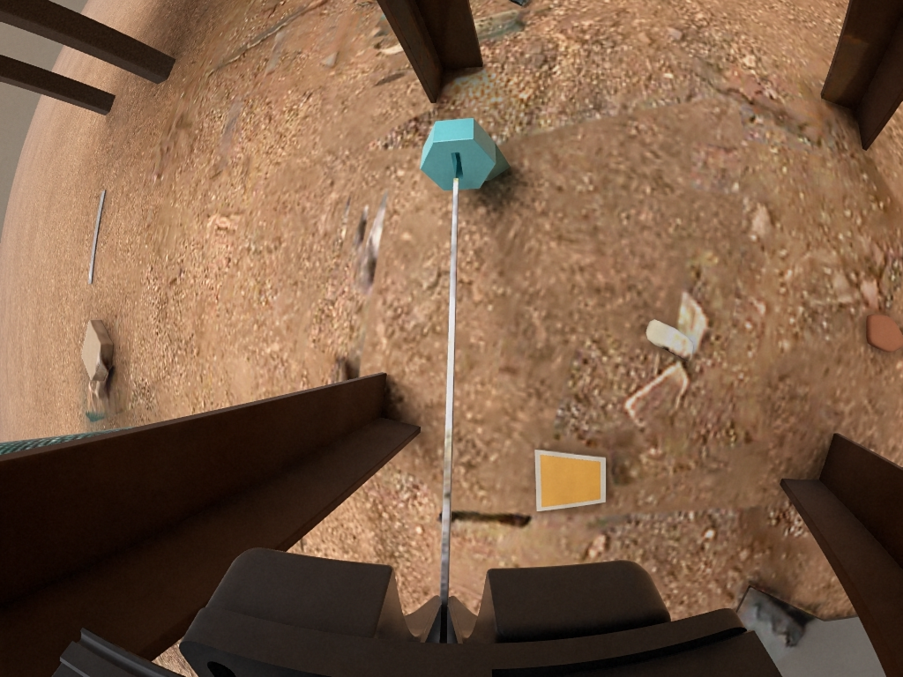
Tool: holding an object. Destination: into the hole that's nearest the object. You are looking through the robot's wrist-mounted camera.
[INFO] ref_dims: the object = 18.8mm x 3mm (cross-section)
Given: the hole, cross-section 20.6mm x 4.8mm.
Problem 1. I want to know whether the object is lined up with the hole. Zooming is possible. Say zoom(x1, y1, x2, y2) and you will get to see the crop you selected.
zoom(380, 80, 570, 270)
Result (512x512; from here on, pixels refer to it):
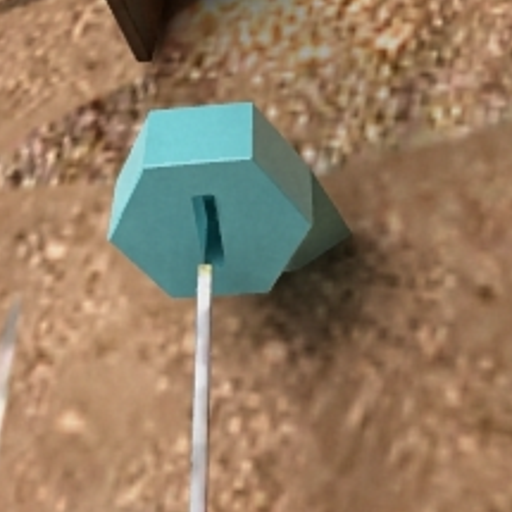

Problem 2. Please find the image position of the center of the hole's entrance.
[209, 232]

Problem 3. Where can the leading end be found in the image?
[205, 297]

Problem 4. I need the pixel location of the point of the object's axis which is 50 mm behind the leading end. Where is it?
[200, 474]

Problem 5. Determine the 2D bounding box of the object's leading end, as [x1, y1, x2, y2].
[198, 264, 212, 328]

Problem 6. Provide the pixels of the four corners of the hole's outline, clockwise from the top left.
[191, 196], [214, 194], [226, 267], [204, 268]

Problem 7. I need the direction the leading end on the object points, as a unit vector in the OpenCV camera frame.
[0.03, -0.88, 0.47]

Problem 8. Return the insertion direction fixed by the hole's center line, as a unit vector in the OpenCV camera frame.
[0.04, -0.90, 0.44]

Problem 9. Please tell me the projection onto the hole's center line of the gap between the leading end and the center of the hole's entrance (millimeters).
8.5 mm

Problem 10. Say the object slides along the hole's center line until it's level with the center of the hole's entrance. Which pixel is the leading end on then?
[206, 271]

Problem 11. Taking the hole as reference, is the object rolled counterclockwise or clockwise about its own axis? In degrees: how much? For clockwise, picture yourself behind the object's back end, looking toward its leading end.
Clockwise, 7.4 degrees

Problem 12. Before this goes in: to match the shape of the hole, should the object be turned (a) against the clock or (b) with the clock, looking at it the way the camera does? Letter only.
a

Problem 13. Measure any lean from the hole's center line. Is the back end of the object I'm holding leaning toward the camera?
Yes.

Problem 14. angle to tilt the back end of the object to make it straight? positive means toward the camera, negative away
-1.7°

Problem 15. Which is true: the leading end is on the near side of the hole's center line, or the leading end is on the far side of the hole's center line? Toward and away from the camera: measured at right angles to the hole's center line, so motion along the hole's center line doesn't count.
Far side
